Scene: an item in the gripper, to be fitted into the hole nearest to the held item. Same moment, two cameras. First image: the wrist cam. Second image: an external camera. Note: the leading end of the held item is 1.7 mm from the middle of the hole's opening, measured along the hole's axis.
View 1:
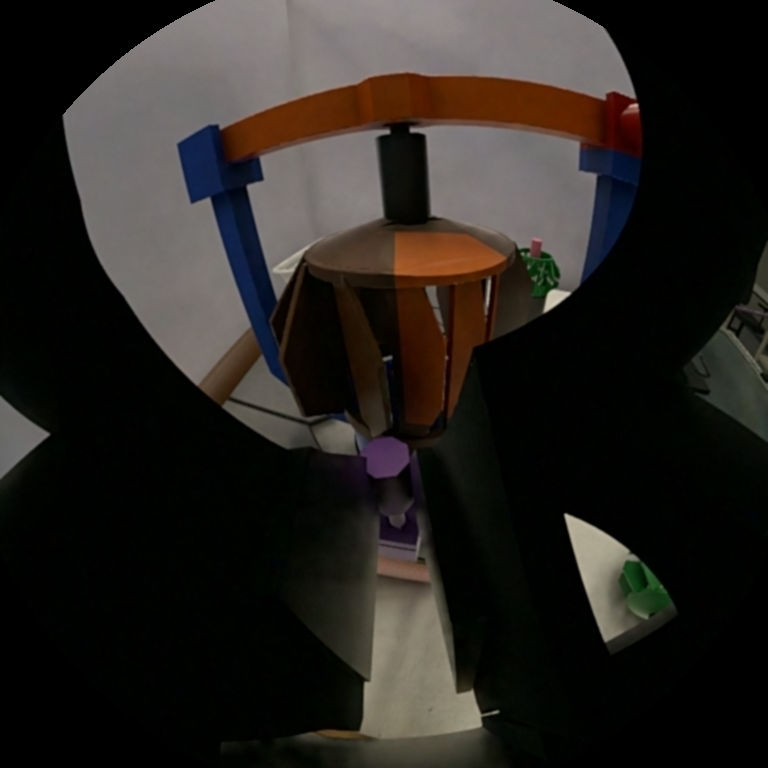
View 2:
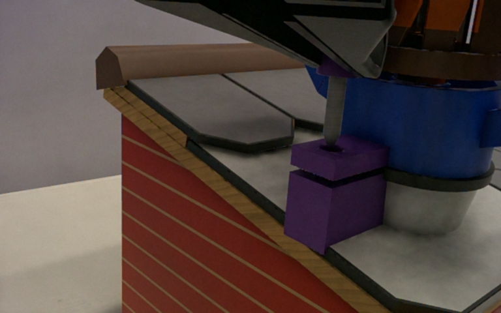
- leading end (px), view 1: (398, 523)
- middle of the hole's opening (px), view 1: (397, 520)
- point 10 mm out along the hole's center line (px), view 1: (396, 511)
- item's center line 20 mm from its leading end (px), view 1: (393, 502)
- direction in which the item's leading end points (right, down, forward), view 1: [0.12, 0.77, 0.63]
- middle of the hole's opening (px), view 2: (331, 147)
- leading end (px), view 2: (330, 144)
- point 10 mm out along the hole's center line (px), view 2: (335, 120)
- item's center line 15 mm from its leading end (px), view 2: (335, 102)
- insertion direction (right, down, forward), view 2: [-0.07, 0.95, 0.30]
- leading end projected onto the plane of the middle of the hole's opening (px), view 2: (329, 149)
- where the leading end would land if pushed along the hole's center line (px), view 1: (398, 525)
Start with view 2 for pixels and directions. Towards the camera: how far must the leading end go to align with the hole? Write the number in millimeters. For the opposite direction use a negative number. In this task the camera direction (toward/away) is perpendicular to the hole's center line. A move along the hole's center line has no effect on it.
-2.3
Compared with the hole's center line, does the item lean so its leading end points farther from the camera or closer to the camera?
closer
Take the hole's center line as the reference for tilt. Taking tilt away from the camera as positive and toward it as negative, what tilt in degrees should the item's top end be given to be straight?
-4°
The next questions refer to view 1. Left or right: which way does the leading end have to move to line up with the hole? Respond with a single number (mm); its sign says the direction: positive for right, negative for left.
-0.1
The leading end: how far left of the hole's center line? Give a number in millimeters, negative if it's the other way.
-0.1
